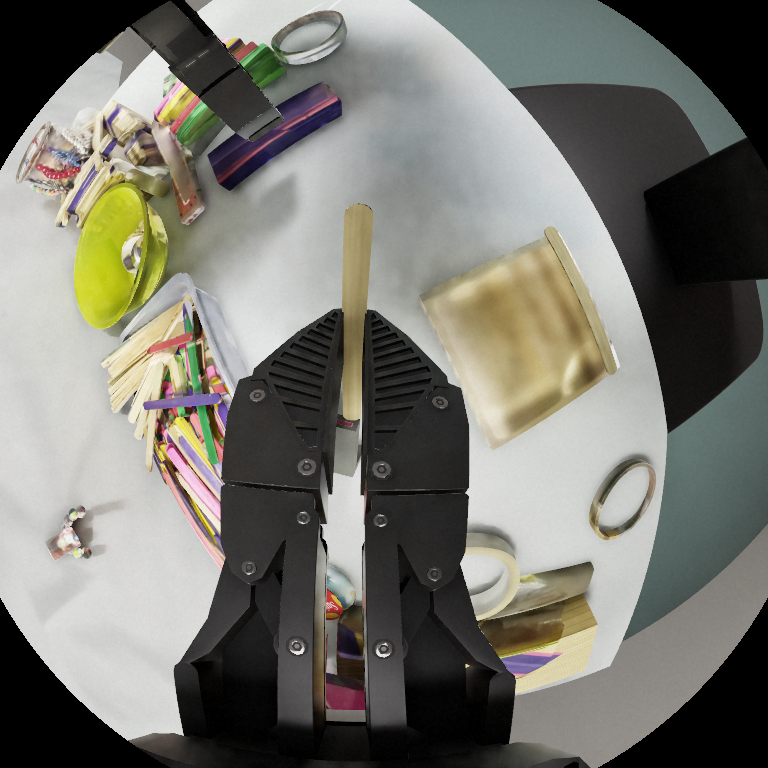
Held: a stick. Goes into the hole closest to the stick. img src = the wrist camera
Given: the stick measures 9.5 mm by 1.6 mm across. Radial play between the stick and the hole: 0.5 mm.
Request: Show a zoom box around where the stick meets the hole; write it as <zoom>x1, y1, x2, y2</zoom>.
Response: <zoom>300, 340, 400, 440</zoom>
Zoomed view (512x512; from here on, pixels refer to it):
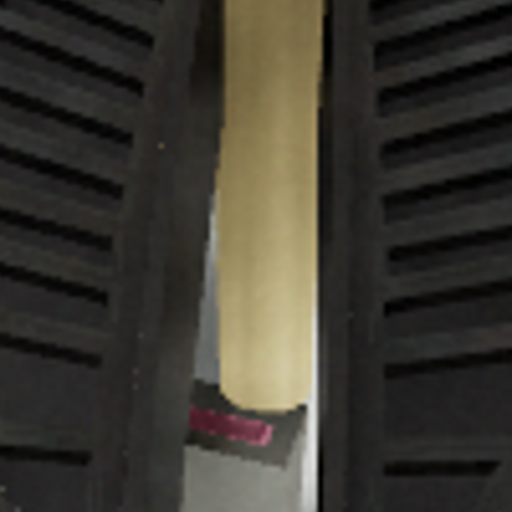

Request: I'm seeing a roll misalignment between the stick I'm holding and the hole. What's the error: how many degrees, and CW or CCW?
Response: 12° CCW

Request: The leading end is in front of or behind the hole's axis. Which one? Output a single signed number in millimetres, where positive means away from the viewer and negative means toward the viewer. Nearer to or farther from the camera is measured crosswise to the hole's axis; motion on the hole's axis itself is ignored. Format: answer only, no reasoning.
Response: 1.9

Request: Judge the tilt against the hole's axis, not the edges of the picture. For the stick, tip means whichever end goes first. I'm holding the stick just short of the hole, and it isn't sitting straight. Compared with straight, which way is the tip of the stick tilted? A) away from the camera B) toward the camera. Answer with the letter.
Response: A

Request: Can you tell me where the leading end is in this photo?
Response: [265, 405]

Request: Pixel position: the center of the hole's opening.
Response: [215, 422]

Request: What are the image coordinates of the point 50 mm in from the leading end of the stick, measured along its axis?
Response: [272, 37]

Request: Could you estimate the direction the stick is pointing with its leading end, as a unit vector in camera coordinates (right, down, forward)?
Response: [-0.09, 0.69, 0.72]

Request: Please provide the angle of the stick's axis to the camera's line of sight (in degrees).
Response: 37°

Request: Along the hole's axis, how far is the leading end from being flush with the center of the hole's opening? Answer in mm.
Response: 1.0 mm

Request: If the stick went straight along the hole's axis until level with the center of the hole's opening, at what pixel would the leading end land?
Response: [265, 411]
